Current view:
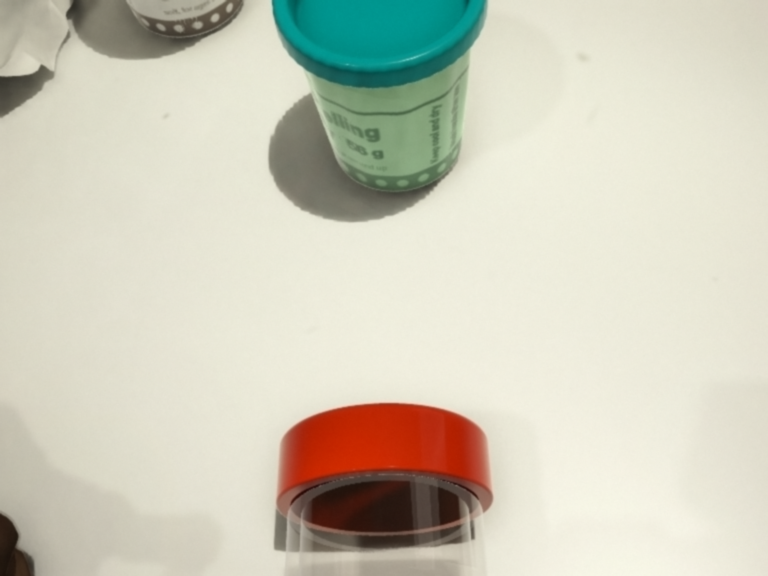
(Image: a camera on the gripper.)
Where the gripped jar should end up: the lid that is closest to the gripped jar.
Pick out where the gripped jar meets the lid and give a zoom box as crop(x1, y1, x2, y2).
crop(280, 246, 610, 576)
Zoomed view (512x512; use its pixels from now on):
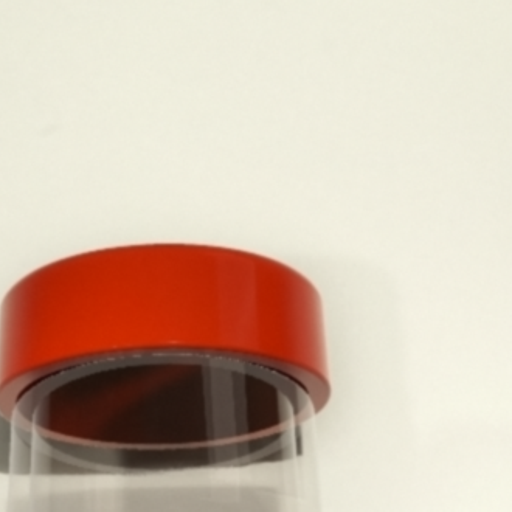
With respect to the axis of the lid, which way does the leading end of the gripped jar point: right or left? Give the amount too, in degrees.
left, 0.1°
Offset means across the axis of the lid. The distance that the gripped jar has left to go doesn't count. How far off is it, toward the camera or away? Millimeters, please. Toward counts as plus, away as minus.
+5.9 mm
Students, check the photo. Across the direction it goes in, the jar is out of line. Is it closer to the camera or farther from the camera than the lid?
Closer
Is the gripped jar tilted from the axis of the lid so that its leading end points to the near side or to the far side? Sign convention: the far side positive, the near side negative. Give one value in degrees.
6.5
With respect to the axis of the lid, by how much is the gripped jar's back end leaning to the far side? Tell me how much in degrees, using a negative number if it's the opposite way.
-6.5
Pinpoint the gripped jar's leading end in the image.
x=162, y=418
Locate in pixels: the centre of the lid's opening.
x=162, y=402
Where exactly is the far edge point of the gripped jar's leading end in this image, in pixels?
x=163, y=473
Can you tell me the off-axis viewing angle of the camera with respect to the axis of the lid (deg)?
73.3°
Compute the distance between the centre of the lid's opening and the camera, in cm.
19.1 cm
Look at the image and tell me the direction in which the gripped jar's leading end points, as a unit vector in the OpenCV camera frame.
[-0.02, -0.80, 0.60]
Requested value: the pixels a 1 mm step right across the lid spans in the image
7.6
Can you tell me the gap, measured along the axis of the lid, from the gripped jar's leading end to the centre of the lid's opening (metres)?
0.0039 m
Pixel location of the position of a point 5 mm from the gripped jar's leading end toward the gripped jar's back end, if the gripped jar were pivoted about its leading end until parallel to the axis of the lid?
x=163, y=458
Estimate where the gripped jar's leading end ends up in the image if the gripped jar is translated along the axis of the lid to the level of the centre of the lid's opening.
x=162, y=388
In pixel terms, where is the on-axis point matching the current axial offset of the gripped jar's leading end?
x=162, y=431
